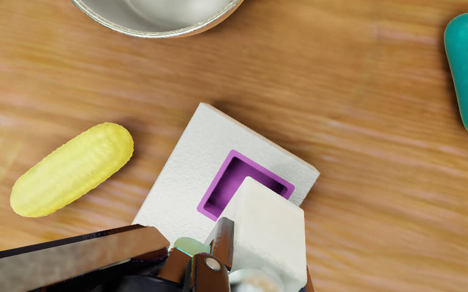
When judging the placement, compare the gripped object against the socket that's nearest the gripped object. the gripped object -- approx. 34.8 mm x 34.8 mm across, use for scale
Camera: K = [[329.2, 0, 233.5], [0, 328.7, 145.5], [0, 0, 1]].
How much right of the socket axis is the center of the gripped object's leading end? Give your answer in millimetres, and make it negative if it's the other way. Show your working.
Leading end at [257, 218], socket at [244, 198]
Gap along the axis ≈ 16.1 mm
Pushed straight in, it lands at [258, 209]
Its miss has a component of 15.2 px right
Scale that way ≈ 1.76 px/mm
Offset = 15.2 / 1.76 = 8.6 mm
=> 8.6
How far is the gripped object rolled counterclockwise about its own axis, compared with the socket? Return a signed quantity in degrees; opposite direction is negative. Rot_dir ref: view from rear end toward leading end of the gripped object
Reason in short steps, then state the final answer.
Across its leading end, its midline runs from [229, 200] to [285, 235]
Matched to the socket, that would run from [229, 201] to [286, 234]
So it's rolled about 2° clockwise
=> -2
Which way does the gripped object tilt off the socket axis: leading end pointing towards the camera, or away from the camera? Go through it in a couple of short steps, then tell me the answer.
Leading end at [257, 218]
50 mm back along its center line: [252, 278]
If it were straight, that would be at [254, 259]
The difference has a component of 19.8 px away from the camera
At about 2.56 px/mm, that's 19.8 / 2.56 = 7.7 mm
Its rear end leans asin(7.7 / 50) = 9° that way, so its leading end points towards the camera
=> Towards
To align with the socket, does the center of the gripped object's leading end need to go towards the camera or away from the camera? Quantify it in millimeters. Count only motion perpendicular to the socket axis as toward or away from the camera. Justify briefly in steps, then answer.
Leading end at [257, 218], socket at [244, 198]
Gap along the axis ≈ 16.1 mm
Pushed straight in, it lands at [258, 209]
Its miss has a component of 8.8 px away from the camera
Scale that way ≈ 1.71 px/mm
Offset = 8.8 / 1.71 = 5.1 mm
=> 5.1 mm towards
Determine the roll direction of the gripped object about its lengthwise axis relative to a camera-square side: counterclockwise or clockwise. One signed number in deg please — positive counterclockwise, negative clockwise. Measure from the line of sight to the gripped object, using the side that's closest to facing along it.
-28
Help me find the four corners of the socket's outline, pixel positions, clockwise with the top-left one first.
[233, 155], [288, 188], [255, 240], [202, 208]
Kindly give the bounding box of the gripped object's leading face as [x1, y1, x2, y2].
[212, 174, 305, 259]
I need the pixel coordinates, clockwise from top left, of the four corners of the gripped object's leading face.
[247, 174], [305, 210], [267, 259], [212, 225]
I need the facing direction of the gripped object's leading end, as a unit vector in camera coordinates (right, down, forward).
[0.11, -0.24, 0.96]
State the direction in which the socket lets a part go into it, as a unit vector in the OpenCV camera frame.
[0.09, -0.09, 0.99]
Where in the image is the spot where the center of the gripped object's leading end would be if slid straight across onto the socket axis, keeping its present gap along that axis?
[243, 206]
